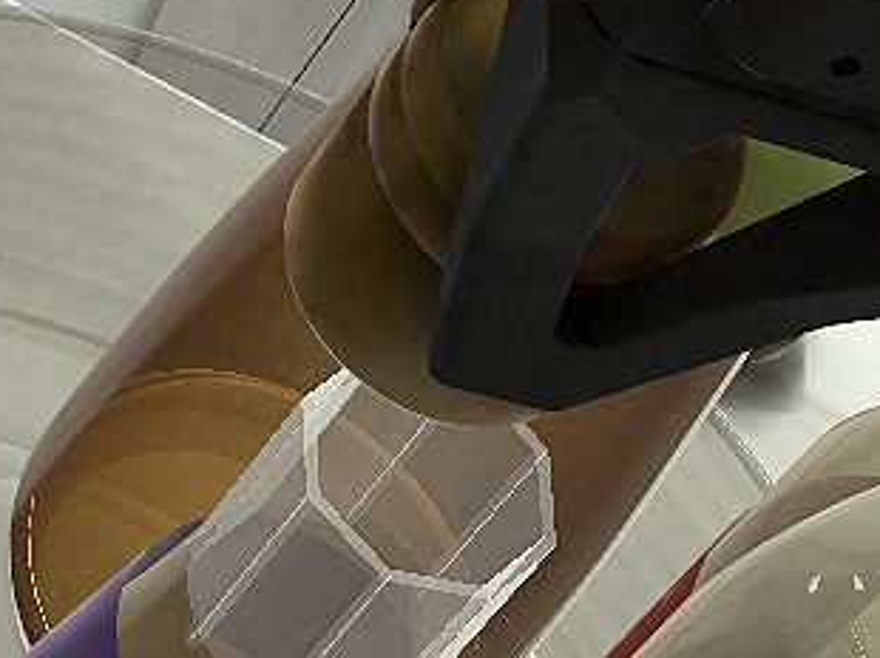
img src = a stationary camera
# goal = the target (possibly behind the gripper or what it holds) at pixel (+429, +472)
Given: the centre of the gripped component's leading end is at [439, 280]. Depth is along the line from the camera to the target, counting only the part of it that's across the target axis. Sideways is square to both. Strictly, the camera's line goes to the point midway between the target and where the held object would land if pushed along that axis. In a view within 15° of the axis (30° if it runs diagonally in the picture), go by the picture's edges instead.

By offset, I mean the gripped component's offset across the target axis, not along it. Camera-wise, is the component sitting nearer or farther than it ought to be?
farther
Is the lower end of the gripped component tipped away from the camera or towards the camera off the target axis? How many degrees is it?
0°
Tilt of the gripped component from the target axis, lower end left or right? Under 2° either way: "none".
none
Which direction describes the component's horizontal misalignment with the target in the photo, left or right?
Left
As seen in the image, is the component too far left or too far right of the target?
Too far left
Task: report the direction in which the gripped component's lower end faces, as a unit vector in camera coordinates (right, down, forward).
[-0.41, 0.46, 0.79]
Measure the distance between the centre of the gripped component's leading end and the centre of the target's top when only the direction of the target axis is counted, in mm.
7.9
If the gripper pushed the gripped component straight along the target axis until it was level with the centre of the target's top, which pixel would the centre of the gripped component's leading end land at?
[405, 322]
